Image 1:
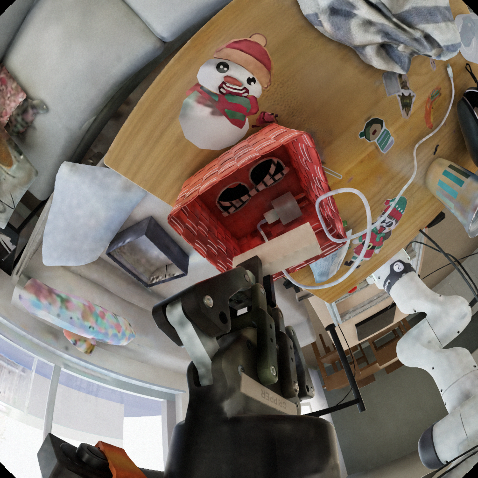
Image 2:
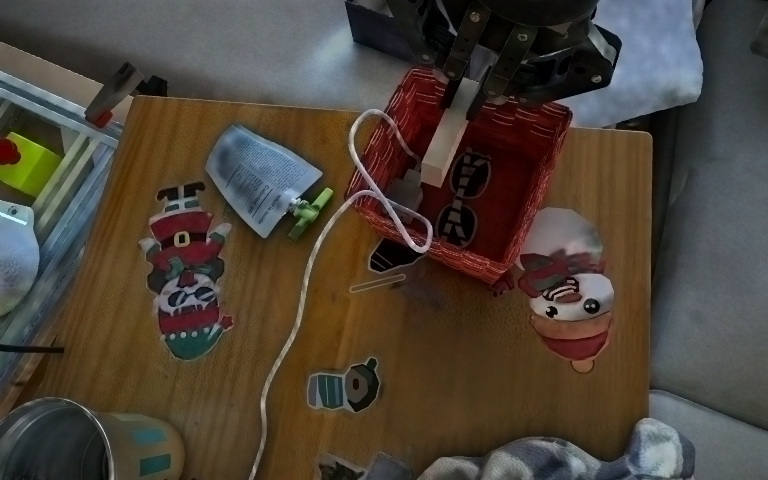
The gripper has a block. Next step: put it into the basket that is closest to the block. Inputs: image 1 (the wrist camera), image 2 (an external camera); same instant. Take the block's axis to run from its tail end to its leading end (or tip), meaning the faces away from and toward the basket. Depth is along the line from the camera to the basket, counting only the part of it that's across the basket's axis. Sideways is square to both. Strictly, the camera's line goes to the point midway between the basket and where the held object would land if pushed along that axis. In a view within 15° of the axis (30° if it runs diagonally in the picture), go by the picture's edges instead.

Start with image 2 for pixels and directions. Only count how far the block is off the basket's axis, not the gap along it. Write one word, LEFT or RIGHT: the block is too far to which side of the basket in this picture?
LEFT
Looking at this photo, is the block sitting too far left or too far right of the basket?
It's sitting too far left.
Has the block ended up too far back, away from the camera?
Yes
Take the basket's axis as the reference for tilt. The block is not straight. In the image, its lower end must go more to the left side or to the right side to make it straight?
right
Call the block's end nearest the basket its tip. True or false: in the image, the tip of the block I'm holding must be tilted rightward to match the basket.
True
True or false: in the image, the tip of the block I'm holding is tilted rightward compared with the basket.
False
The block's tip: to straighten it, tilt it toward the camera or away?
Away, by 6°.
